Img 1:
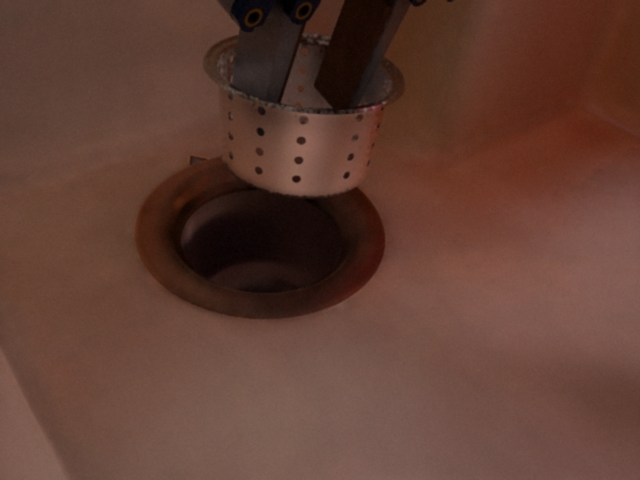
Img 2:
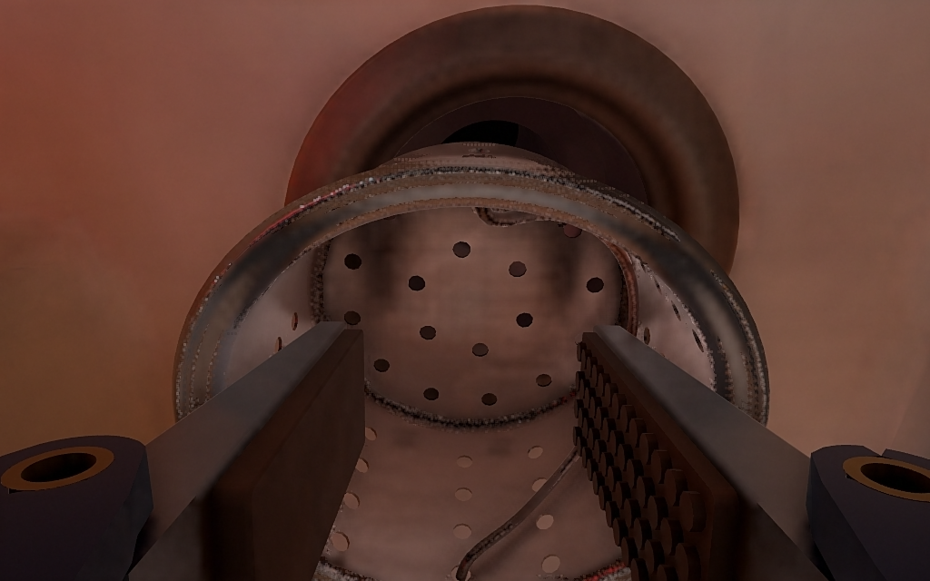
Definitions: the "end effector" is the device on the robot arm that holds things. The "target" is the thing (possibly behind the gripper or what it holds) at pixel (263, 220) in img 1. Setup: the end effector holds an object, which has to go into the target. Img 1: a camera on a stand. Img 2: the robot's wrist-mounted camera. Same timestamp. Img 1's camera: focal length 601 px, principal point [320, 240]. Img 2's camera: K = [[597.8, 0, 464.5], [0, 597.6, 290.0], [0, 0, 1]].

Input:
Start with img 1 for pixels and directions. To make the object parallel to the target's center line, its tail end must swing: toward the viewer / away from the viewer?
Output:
Toward

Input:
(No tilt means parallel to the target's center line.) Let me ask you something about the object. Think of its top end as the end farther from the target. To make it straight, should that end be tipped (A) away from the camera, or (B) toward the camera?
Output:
B

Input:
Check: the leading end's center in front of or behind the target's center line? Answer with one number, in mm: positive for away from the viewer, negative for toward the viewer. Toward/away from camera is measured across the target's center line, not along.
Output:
5

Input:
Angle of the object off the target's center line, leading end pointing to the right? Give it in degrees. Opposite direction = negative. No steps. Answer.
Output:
-1
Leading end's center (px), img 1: [295, 160]
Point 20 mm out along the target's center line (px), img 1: [265, 185]
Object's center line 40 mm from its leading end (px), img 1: [305, 71]
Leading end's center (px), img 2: [471, 300]
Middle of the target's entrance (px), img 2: [514, 259]
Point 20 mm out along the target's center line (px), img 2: [525, 293]
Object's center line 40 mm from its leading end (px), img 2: [468, 439]
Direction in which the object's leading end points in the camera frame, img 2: [0.02, -0.46, 0.89]
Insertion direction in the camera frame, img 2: [-0.05, -0.42, 0.91]
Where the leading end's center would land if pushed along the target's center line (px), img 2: [464, 245]
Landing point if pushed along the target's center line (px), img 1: [290, 215]

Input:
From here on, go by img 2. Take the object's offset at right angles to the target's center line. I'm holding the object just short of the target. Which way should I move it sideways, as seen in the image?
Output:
Right.

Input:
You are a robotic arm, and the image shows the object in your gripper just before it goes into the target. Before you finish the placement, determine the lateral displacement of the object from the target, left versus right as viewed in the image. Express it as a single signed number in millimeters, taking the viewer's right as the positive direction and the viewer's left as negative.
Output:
-11 mm
